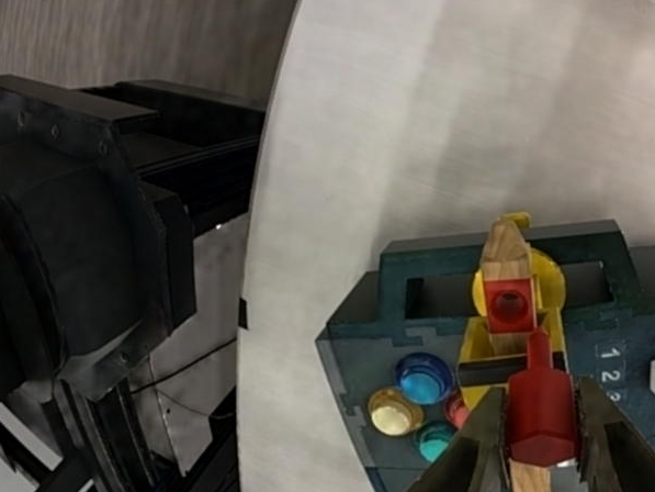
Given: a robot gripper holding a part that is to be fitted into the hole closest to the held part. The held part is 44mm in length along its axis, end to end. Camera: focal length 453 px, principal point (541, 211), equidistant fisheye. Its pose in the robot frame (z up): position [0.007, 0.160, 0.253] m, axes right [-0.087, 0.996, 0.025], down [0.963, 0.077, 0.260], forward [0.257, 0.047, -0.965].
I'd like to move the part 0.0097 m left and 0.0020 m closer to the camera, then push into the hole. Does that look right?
No. Tilt the part's tail end 15° closer to the camera, pivoting on its leading end. Then make that move, and slide it straight in.
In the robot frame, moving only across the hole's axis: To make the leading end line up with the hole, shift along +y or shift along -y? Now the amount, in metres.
-y, 0.0098 m
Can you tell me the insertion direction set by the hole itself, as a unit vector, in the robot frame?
[0.00, 0.00, -1.00]
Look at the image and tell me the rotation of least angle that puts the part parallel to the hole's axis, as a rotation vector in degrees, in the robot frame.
[1, -15, 0]
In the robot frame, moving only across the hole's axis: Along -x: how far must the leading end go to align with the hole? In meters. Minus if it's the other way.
0.0015
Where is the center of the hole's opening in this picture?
(509, 307)
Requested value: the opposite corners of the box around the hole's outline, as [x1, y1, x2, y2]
[491, 291, 526, 322]
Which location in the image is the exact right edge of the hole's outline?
(526, 307)
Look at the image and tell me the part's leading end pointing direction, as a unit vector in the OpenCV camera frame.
[-0.03, -0.50, 0.87]
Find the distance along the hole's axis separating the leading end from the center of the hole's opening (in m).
0.0107 m
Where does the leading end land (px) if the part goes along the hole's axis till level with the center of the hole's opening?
(538, 313)
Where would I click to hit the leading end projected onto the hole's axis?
(507, 322)
